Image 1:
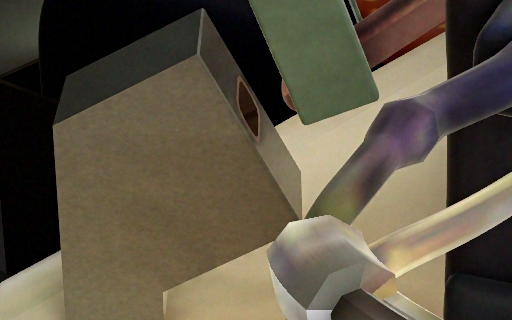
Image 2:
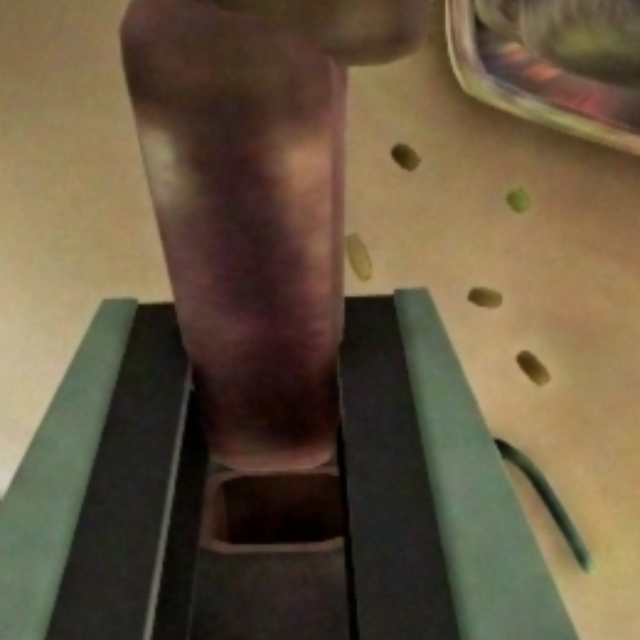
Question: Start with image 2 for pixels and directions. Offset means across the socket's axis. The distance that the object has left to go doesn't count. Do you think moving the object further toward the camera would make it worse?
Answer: No
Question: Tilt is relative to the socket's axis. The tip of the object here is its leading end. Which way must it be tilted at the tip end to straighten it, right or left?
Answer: left
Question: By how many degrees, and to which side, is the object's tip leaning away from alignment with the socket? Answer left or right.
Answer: 2 degrees, right
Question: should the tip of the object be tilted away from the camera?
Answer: no
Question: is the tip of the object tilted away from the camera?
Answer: yes
